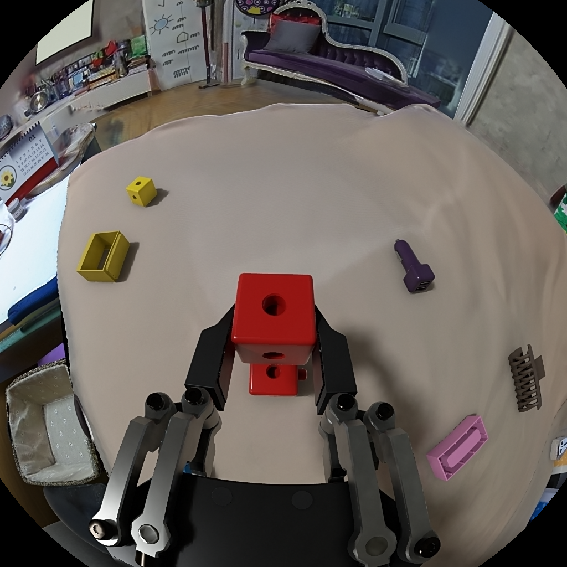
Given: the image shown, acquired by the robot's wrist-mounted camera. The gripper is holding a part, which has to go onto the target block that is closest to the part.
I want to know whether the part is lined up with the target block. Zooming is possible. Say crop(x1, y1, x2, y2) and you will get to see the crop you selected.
crop(170, 250, 370, 450)
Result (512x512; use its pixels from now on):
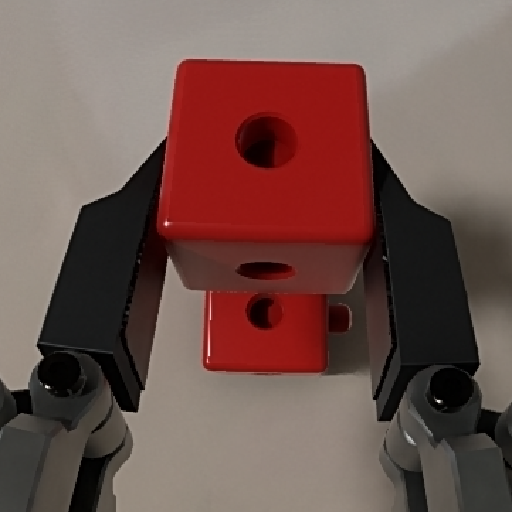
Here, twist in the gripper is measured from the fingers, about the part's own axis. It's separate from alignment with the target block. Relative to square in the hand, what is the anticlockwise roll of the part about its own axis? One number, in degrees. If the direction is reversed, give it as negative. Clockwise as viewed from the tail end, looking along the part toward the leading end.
+1
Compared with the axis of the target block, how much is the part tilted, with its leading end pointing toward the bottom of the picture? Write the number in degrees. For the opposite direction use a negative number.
+6
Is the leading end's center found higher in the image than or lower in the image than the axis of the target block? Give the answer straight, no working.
Lower
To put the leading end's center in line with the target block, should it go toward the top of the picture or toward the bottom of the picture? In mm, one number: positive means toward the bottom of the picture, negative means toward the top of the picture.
-3
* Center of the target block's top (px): x=268, y=250
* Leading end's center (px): x=268, y=218
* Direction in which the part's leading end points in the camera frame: [-0.03, 0.57, 0.82]
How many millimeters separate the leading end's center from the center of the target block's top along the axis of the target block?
Hard to tell from nearly end-on: probably 30 to 49 mm. A side view would settle it.
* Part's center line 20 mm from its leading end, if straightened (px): x=268, y=188
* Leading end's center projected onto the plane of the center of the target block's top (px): x=268, y=260
